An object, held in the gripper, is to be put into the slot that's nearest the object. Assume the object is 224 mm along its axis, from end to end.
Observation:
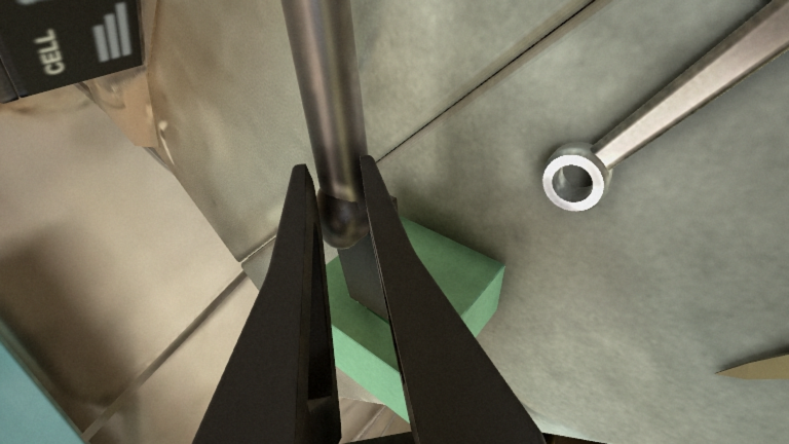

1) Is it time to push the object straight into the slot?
No. Tilt the object's rear end 3 degrees right, pivoting on its leading end. Move the object 5.9 mm away from the camera. Then slide it straight in.

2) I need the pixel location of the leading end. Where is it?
(377, 313)

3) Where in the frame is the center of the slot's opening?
(377, 310)

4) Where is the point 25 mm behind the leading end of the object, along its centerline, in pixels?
(370, 269)

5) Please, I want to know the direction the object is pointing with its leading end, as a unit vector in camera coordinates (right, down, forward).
[0.09, 0.78, 0.62]

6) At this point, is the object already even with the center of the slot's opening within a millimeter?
no

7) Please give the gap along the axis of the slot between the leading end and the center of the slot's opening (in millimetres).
5.6

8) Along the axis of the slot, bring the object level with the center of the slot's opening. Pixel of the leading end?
(378, 322)

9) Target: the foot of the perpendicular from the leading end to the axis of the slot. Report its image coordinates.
(376, 302)
